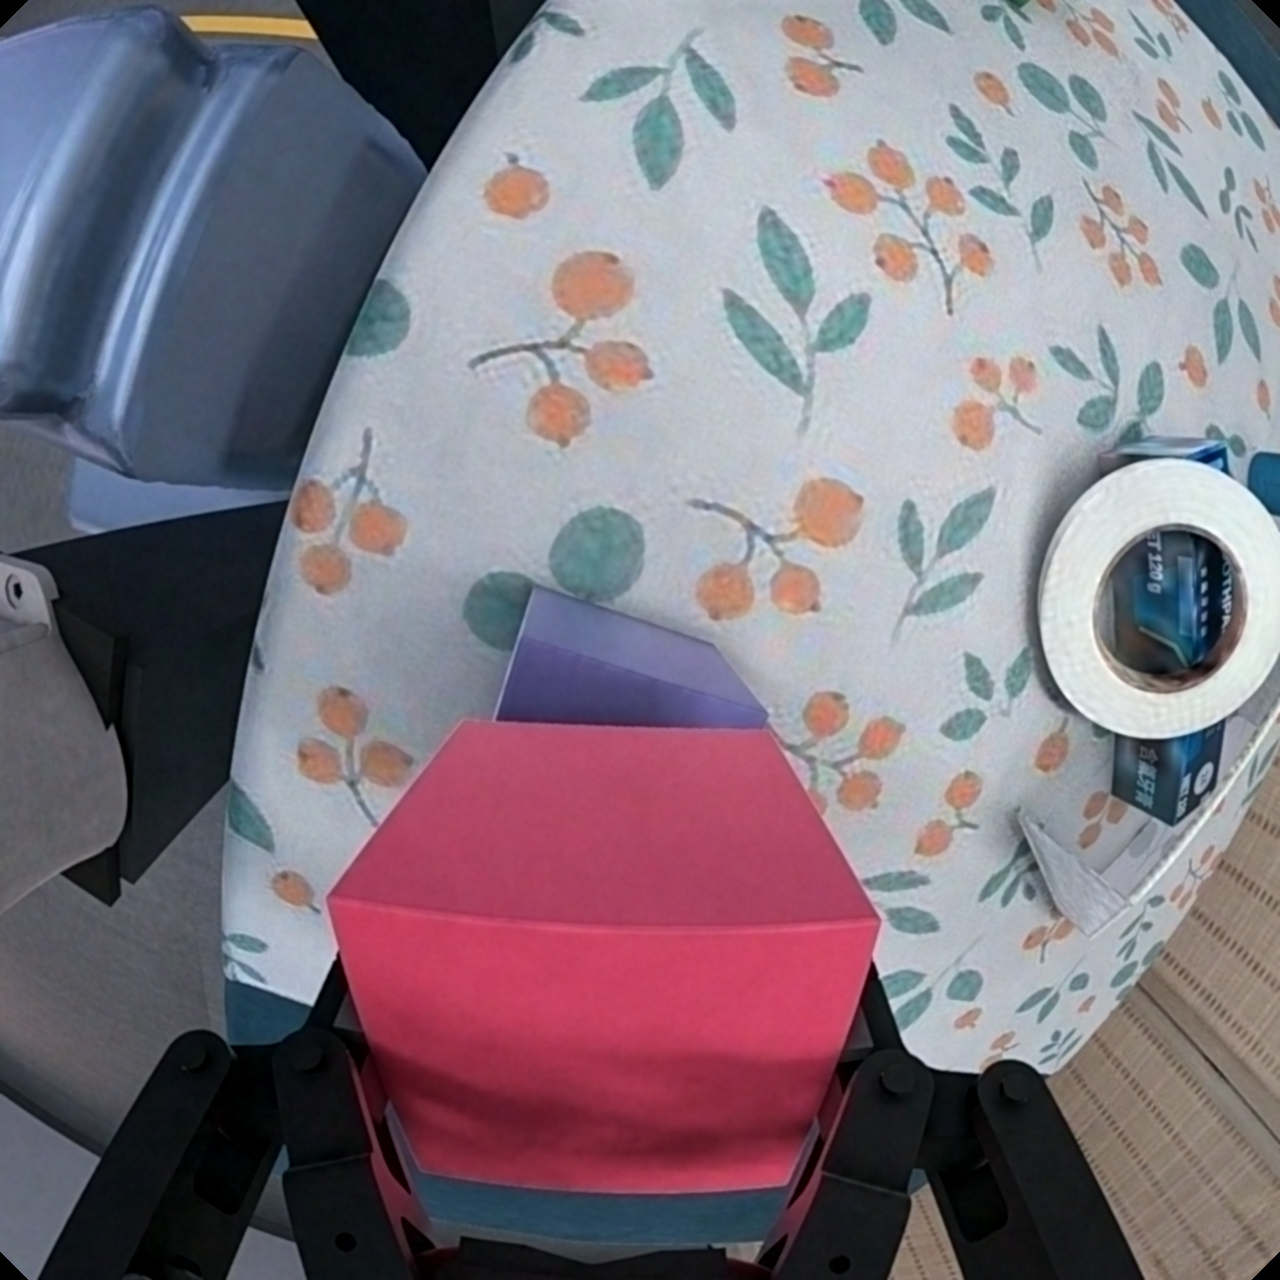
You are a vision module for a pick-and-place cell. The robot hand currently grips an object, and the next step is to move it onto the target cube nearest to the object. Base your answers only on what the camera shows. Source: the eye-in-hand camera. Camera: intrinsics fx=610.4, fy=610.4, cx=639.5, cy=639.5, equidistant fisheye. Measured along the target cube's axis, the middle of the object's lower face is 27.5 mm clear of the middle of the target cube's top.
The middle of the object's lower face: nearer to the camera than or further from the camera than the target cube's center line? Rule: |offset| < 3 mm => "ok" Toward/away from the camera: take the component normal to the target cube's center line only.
Further

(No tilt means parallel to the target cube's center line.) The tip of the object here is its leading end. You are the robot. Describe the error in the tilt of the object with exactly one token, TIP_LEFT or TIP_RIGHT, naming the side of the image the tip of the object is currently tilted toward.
TIP_RIGHT

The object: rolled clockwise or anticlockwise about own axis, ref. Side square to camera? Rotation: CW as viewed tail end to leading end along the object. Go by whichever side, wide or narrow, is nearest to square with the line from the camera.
Anticlockwise

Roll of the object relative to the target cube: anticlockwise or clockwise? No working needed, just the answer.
Anticlockwise

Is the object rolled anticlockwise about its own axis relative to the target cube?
Yes

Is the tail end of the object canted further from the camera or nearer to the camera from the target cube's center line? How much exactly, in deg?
Nearer, 4.4°
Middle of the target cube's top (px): [607, 791]
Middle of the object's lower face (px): [612, 860]
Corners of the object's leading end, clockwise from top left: [461, 718], [771, 728], [739, 965], [483, 956]
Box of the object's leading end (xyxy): [461, 718, 771, 965]
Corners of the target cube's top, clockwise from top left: [520, 634], [772, 713], [678, 909], [455, 855]
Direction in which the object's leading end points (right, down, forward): [-0.01, -0.21, 0.98]
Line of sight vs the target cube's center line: 30.0°
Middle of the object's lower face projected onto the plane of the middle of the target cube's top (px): [605, 803]
